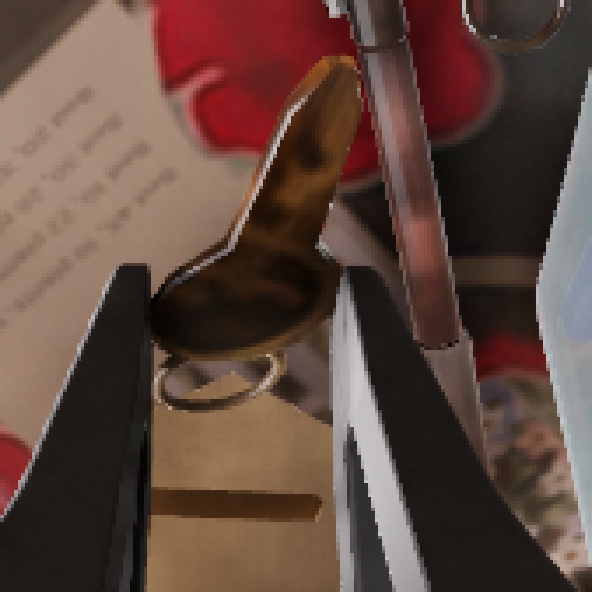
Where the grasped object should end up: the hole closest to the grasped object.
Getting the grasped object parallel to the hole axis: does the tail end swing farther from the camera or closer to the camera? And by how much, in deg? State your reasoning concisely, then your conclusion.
Leading end at (205, 409)
50 mm back along its center line: (323, 108)
If it were straight, that would be at (260, 148)
The difference has a component of 59.9 px farther from the camera
At about 9.45 px/mm, that's 59.9 / 9.45 = 6.3 mm
Its tail end leans asin(6.3 / 50) = 7° that way, so its leading end points closer to the camera
=> 7° closer
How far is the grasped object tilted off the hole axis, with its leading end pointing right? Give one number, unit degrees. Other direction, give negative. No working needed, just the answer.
-5
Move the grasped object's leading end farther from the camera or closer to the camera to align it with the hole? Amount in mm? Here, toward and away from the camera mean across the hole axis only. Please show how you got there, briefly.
Leading end at (205, 409), hole at (233, 505)
Gap along the axis ≈ 11.1 mm
Pushed straight in, it lands at (198, 444)
Its miss has a component of 50.1 px farther from the camera
Scale that way ≈ 7.33 px/mm
Offset = 50.1 / 7.33 = 6.8 mm
=> 6.8 mm closer
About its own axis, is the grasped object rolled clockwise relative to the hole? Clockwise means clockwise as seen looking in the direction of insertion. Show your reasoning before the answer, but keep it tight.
Across its leading end, its midline runs from (167, 412) to (242, 405)
Matched to the hole, that would run from (167, 404) to (243, 412)
So it's rolled about 12° counterclockwise
=> no
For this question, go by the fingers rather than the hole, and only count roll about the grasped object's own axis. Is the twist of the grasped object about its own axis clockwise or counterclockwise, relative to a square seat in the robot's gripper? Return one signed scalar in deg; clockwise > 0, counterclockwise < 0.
-13
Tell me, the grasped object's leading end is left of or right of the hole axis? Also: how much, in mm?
6.2 mm left
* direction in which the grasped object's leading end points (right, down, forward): [-0.24, 0.74, 0.63]
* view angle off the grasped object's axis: 32°
